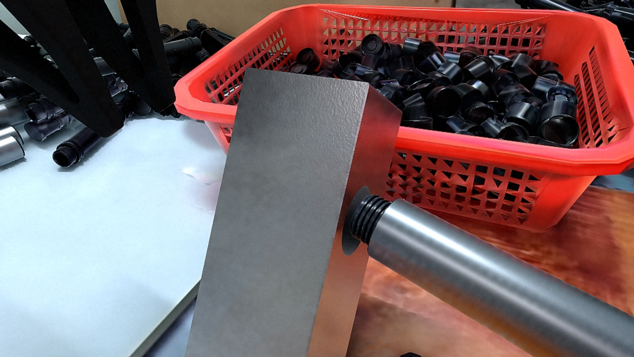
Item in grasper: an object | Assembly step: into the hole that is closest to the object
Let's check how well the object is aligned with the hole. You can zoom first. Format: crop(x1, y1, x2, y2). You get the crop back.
crop(270, 7, 620, 357)
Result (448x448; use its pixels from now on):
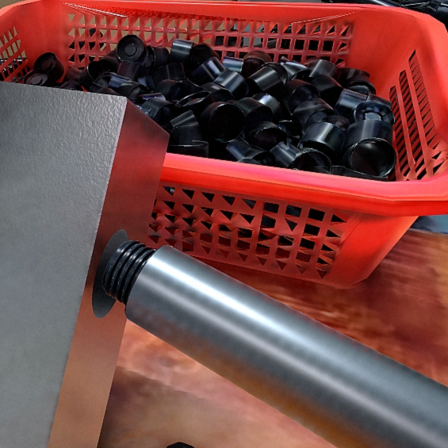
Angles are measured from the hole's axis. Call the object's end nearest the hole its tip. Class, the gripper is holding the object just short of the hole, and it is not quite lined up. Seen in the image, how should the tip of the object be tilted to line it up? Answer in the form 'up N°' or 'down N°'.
down 13°
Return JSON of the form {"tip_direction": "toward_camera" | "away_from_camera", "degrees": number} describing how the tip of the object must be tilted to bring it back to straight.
{"tip_direction": "toward_camera", "degrees": 3}
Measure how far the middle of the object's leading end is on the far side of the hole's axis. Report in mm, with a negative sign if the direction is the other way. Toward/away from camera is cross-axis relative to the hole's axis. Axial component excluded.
-11
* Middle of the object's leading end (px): [117, 264]
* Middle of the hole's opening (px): [111, 274]
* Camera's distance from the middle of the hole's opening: 17.4 cm
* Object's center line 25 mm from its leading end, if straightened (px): [196, 286]
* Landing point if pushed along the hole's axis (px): [104, 261]
